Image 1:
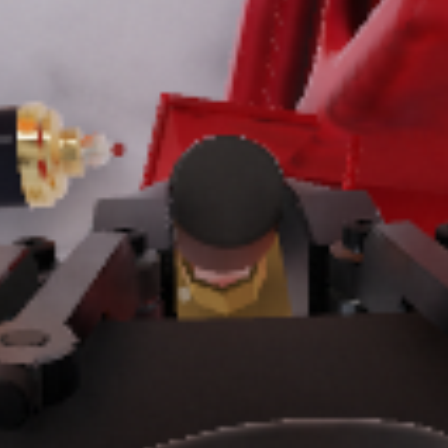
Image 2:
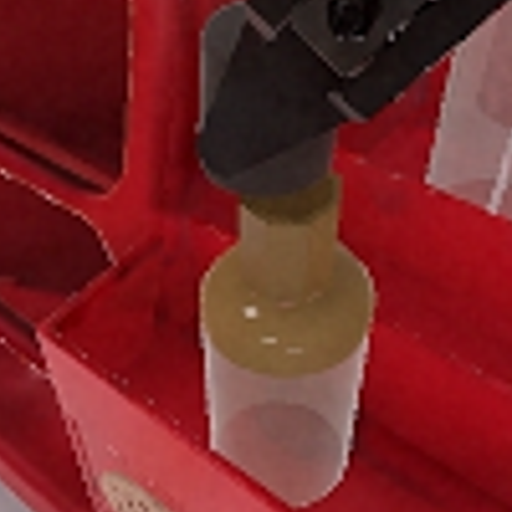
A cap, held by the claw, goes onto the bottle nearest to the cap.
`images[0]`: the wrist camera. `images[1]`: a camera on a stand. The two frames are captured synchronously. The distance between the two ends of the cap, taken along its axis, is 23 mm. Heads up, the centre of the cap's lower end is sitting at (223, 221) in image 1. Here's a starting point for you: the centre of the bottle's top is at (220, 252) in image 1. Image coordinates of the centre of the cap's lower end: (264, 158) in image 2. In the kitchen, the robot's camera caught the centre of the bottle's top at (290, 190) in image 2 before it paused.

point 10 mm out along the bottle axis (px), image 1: (218, 239)
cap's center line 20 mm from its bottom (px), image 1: (226, 194)
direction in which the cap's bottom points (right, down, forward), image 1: [0.02, 0.48, 0.88]
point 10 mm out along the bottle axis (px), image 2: (292, 142)
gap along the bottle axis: 4 mm
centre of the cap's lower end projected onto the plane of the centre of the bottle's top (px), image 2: (264, 179)
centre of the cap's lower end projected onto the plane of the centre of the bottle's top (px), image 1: (223, 227)

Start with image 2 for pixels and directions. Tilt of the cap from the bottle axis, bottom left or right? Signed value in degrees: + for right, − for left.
-4

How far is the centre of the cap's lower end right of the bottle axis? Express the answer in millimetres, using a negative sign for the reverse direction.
-4

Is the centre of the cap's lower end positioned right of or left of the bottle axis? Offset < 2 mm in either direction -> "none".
left

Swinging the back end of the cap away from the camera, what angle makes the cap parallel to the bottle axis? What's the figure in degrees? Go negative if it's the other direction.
-3

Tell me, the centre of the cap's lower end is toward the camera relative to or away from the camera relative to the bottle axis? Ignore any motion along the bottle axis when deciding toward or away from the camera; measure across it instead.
away

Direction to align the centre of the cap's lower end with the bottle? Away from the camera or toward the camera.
toward

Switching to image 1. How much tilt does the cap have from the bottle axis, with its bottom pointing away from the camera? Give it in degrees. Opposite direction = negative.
3
